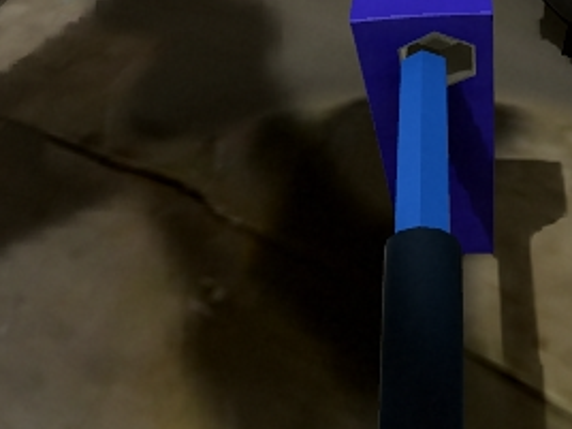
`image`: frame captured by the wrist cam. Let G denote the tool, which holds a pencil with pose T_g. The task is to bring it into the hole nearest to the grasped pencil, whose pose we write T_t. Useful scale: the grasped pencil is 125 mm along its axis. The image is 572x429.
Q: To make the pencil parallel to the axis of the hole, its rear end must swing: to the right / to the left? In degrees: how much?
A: Left, 0.5 degrees
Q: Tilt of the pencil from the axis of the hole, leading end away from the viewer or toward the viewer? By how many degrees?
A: Away, 0.4 degrees
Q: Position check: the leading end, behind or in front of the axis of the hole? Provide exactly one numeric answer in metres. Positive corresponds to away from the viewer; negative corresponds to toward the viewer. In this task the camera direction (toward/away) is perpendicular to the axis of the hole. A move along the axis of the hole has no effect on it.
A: 0.001
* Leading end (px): (424, 67)
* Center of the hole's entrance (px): (437, 61)
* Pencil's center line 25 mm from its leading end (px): (423, 156)
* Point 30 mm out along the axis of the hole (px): (437, 170)
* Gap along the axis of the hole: 0.001 m
